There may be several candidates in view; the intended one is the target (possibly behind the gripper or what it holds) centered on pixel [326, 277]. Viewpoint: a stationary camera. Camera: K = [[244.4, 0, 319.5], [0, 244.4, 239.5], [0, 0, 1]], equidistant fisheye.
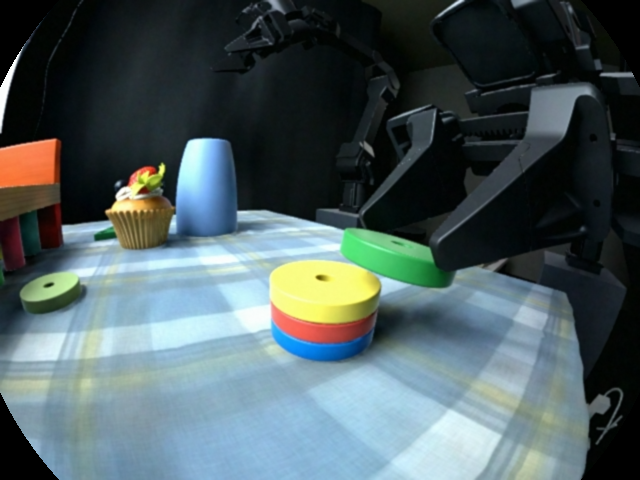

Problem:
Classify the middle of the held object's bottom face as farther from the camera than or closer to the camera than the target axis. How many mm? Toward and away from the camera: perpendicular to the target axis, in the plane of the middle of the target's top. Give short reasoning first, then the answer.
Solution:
Leading end at x=396, y=265, target at x=326, y=277
Gap along the axis ≈ 8.8 mm
Pushed straight on, it lands at x=392, y=287
Its miss has a component of 2.1 px closer to the camera
Scale that way ≈ 0.99 px/mm
Offset = 2.1 / 0.99 = 2.1 mm
Answer: 2.1 mm closer
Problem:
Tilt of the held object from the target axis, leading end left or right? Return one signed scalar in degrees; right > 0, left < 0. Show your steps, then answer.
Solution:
Leading end at x=396, y=265
10 mm back along its center line: x=404, y=238
If it were straight, that would be at x=400, y=238
The difference has a component of 4.4 px right
At about 2.75 px/mm, that's 4.4 / 2.75 = 1.6 mm
Its rear end leans asin(1.6 / 10) = 9° that way, so its leading end points left
Answer: -9
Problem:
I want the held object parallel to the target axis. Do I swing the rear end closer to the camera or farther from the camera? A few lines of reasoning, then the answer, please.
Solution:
Leading end at x=396, y=265
10 mm back along its center line: x=404, y=238
If it were straight, that would be at x=400, y=238
The difference has a component of 0.5 px farther from the camera
At about 0.67 px/mm, that's 0.5 / 0.67 = 0.7 mm
Its rear end leans asin(0.7 / 10) = 4° that way, so its leading end points closer to the camera
Answer: Closer
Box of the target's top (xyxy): [269, 260, 381, 303]
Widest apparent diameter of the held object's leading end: 117 px
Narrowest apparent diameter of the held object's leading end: 25 px
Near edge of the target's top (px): x=313, y=302
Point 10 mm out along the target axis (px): x=328, y=252
